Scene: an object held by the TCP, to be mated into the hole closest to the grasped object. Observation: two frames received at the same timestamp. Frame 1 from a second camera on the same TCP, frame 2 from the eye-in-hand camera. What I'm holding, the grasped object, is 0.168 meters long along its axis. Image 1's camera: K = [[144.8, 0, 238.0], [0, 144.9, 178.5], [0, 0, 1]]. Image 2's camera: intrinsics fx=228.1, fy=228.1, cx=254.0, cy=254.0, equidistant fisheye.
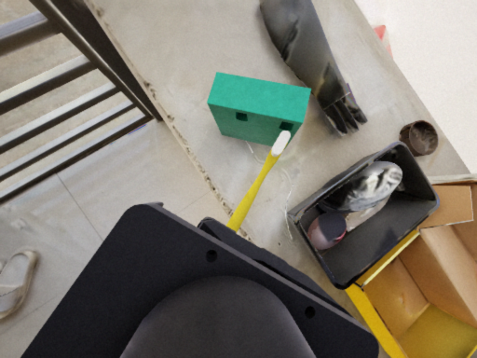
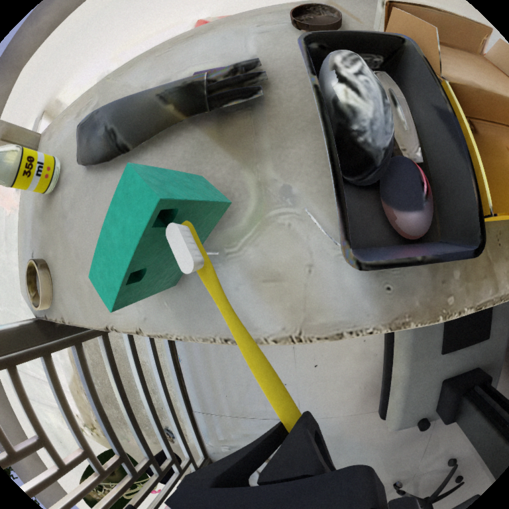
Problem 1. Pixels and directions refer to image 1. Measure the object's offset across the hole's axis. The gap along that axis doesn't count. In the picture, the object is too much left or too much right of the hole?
Too much right
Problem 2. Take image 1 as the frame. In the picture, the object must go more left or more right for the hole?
More left
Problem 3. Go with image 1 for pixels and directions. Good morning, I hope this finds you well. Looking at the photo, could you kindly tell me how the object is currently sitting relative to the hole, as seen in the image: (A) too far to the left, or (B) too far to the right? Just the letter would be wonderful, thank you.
B
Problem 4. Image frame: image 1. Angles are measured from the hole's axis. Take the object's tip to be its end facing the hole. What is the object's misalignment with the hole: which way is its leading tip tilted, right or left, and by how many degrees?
Right, 14 degrees
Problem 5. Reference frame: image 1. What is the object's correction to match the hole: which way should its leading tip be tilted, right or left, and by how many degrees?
Left, 14 degrees
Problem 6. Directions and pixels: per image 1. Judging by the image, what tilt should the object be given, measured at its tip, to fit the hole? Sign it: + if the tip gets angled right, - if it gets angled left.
-14°
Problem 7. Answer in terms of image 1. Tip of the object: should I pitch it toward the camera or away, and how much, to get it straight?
Toward, 9°
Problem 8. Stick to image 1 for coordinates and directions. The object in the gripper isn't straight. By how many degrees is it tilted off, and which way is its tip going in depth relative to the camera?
9°, tip away from the camera
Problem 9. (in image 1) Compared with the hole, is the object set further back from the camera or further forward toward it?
Further back
